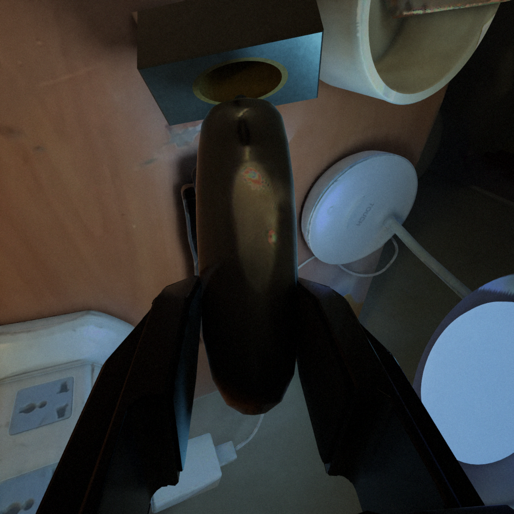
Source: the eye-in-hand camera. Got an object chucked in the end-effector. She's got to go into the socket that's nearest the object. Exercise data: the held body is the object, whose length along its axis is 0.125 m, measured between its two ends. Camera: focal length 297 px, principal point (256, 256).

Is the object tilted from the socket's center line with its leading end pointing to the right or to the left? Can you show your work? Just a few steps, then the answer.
Leading end at (240, 100)
50 mm back along its center line: (244, 189)
If it were straight, that would be at (253, 199)
The difference has a component of 7.0 px to the left
At about 2.58 px/mm, that's 7.0 / 2.58 = 2.7 mm
Its back end leans asin(2.7 / 50) = 3° that way, so its leading end points to the right
Final answer: right
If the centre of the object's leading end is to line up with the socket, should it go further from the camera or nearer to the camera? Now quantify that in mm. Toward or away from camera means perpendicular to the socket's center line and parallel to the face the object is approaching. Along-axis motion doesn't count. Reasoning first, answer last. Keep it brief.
Leading end at (240, 100), socket at (240, 83)
Gap along the axis ≈ 10.2 mm
Pushed straight in, it lands at (238, 83)
Its miss has a component of 0.1 px nearer to the camera
Scale that way ≈ 1.87 px/mm
Offset = 0.1 / 1.87 = 0.1 mm
Final answer: 0.1 mm further
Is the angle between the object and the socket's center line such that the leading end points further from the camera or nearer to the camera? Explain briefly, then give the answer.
If it were straight, the object would be seen about 45° from end-on
It's seen about 36° from end-on
Its back end leans 45 - 36 = 9° nearer to the camera, so its leading end points further from the camera
Final answer: further
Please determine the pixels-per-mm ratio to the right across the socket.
2.2
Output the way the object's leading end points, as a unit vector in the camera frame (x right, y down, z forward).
[-0.05, -0.90, 0.44]
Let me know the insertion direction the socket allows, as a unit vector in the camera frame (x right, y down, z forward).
[-0.12, -0.95, 0.30]
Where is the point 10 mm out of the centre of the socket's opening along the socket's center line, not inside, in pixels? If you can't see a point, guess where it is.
(242, 100)
